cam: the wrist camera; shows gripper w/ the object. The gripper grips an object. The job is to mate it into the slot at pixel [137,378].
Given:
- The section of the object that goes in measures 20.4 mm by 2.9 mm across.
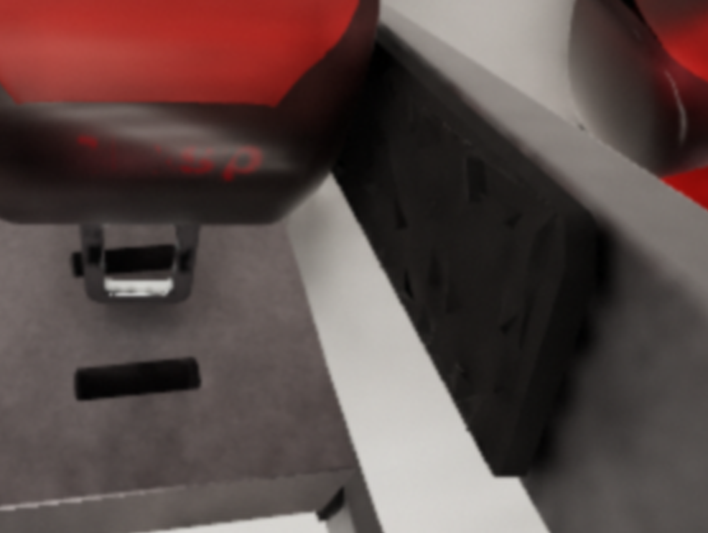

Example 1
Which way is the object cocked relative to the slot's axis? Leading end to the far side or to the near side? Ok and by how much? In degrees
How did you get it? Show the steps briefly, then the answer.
If it were straight, the object would be seen about 27° from end-on
It's seen about 27° from end-on
Its back end leans 27 - 27 = 0°
Answer: 0°
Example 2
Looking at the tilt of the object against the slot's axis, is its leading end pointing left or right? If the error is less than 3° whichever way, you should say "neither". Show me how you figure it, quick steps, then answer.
Leading end at (138, 298)
50 mm back along its center line: (142, 135)
If it were straight, that would be at (145, 133)
The difference has a component of 3.1 px left
At about 6.88 px/mm, that's 3.1 / 6.88 = 0.5 mm
Its back end leans asin(0.5 / 50) = 1° that way, so its leading end points right
Answer: neither
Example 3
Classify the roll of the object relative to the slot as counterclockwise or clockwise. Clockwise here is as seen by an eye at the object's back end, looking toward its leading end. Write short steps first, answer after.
Across its leading end, its midline runs from (92, 298) to (184, 298)
Matched to the slot, that would run from (92, 302) to (183, 294)
So it's rolled about 6° clockwise
Answer: Clockwise
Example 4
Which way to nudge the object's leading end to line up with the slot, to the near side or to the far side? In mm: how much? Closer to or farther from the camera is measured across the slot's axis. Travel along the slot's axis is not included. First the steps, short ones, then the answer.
Leading end at (138, 298), slot at (137, 378)
Gap along the axis ≈ 3.2 mm
Pushed straight in, it lands at (137, 306)
Its miss has a component of 72.1 px to the far side
Scale that way ≈ 4.97 px/mm
Offset = 72.1 / 4.97 = 14.5 mm
Answer: Near side, 14.5 mm
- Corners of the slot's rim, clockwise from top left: (74, 368), (196, 356), (202, 388), (75, 401)
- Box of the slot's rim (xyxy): [74, 356, 202, 401]
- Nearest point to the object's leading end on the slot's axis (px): (137, 371)
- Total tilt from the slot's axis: 1°
